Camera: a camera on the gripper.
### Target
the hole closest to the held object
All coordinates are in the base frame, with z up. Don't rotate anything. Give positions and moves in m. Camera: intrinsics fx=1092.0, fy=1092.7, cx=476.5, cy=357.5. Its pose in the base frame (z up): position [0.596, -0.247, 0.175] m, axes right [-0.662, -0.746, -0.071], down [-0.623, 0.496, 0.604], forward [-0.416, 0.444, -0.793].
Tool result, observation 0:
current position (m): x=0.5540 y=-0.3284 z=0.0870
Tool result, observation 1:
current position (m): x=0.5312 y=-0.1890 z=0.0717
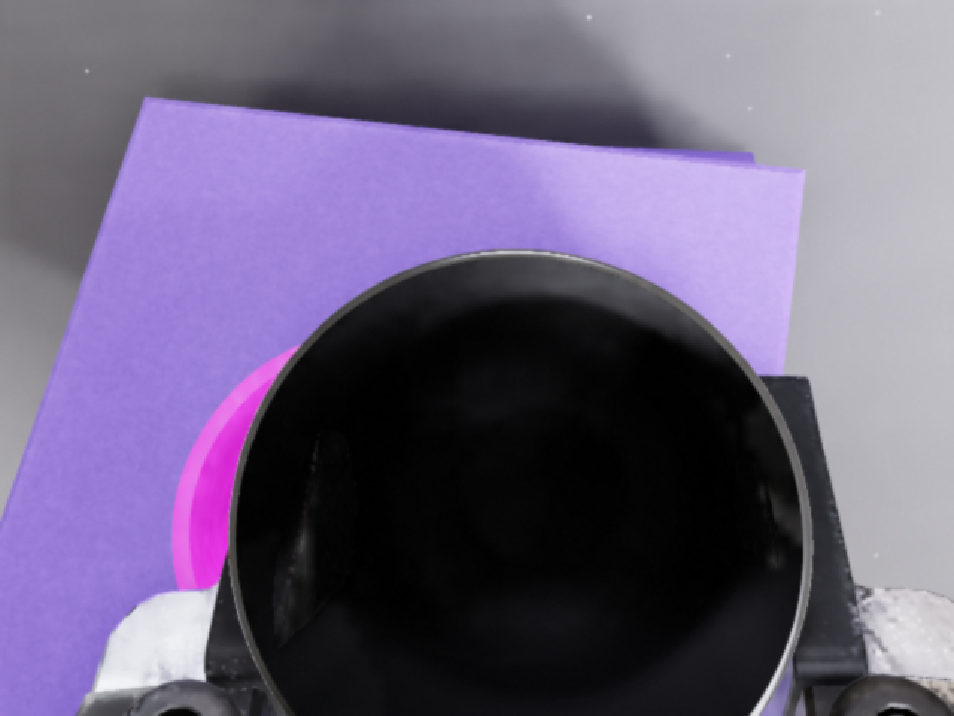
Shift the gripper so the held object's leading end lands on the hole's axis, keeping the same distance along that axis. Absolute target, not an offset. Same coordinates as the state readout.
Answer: x=0.5457 y=-0.1673 z=0.0734
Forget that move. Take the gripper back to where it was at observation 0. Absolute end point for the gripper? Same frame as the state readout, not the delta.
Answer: x=0.5540 y=-0.3284 z=0.0870
